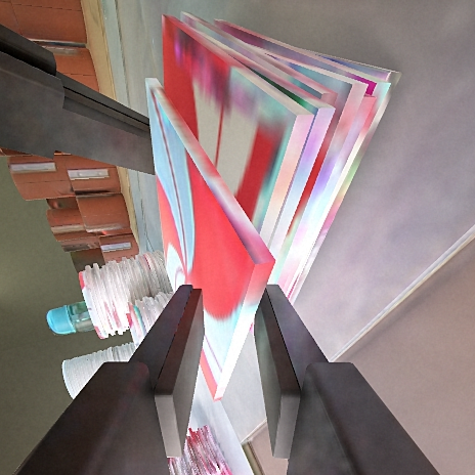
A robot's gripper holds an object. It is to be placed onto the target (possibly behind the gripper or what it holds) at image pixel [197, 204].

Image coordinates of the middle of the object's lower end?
(194, 266)
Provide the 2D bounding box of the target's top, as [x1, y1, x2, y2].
[159, 11, 299, 345]
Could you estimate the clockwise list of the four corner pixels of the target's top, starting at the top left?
(159, 11), (299, 113), (225, 345), (167, 231)
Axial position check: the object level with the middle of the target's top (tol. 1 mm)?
No
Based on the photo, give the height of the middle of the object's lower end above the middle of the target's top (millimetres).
10 mm
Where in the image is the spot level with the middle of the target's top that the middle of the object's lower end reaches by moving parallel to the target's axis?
(214, 262)
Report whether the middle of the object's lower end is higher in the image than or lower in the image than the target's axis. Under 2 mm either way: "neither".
Lower
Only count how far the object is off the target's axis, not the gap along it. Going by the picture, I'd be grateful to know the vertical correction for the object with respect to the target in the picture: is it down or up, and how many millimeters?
Up, 26 mm
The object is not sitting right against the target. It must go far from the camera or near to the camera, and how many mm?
Far from the camera, by 10 mm.
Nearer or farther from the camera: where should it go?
farther
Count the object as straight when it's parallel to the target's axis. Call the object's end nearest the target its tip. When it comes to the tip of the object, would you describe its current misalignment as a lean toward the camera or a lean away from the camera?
Toward
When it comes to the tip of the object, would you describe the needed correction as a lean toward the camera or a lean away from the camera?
Away
